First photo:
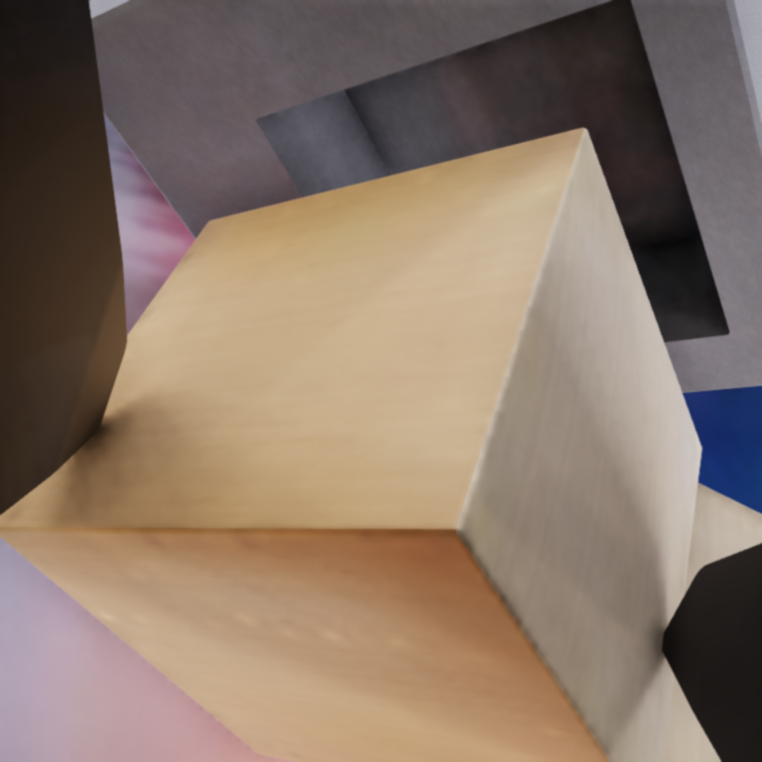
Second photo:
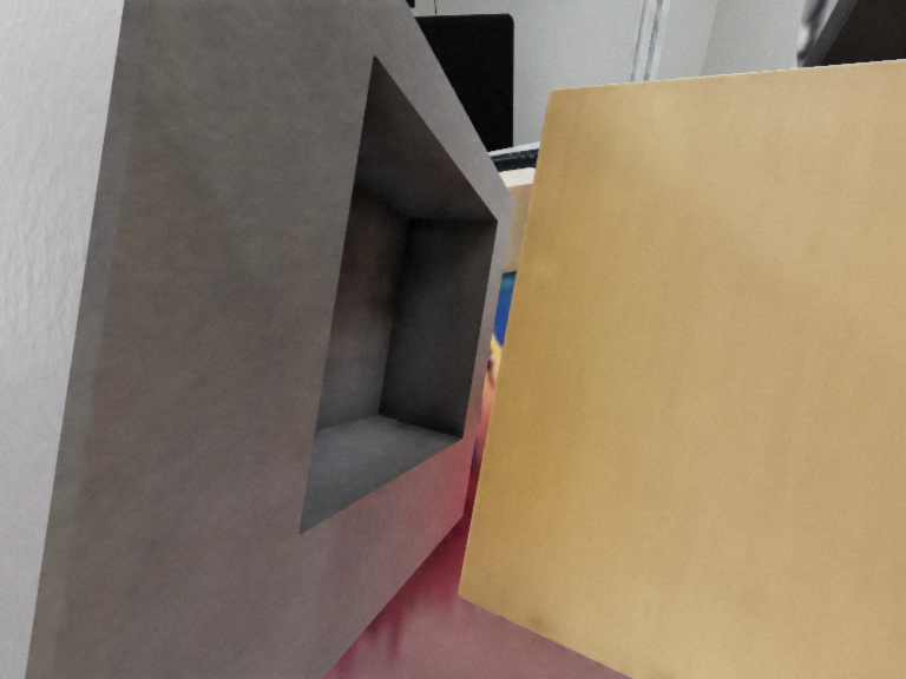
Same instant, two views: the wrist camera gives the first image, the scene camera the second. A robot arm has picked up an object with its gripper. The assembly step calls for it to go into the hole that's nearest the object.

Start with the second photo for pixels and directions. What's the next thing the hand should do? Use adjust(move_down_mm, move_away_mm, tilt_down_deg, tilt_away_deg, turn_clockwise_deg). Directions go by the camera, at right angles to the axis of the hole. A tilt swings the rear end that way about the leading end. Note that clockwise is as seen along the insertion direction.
adjust(-2.8, -3.7, -1, 0, 0)
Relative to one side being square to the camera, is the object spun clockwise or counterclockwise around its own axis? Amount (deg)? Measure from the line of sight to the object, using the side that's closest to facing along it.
0°
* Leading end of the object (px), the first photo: [457, 334]
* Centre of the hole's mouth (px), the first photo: [494, 227]
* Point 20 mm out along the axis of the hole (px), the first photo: [465, 310]
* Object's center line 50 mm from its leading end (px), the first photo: [345, 628]
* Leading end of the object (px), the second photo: [539, 350]
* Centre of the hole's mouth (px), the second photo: [435, 319]
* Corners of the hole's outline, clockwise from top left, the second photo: [373, 53], [498, 221], [462, 438], [298, 535]
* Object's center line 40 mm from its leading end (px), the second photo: [810, 400]
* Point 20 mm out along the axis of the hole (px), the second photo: [534, 334]
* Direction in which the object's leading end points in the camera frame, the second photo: [-0.91, -0.17, 0.37]
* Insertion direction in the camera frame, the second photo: [-0.91, -0.15, 0.37]
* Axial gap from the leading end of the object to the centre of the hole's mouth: 21 mm
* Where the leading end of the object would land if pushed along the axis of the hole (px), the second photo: [440, 334]
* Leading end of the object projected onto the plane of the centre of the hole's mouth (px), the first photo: [488, 248]
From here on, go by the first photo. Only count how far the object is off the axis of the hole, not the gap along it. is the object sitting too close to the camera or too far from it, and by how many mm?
too far from the camera, 5 mm
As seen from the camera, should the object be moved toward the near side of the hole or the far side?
near
